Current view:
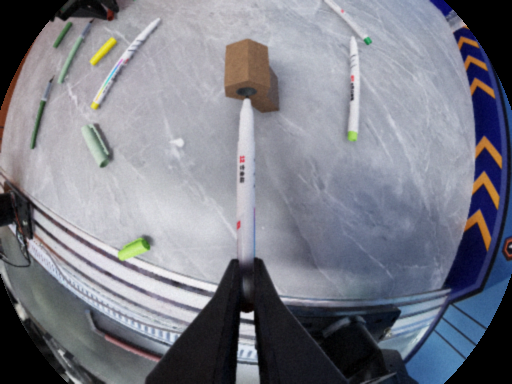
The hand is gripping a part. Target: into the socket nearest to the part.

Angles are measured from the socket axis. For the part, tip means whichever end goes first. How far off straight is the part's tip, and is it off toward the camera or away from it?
11.1°, away from the camera
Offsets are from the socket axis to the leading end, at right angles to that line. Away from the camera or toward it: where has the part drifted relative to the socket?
Away from it
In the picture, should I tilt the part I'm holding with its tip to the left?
Yes
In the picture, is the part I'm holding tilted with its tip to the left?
No
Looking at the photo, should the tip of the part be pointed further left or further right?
It should be pointed further left.
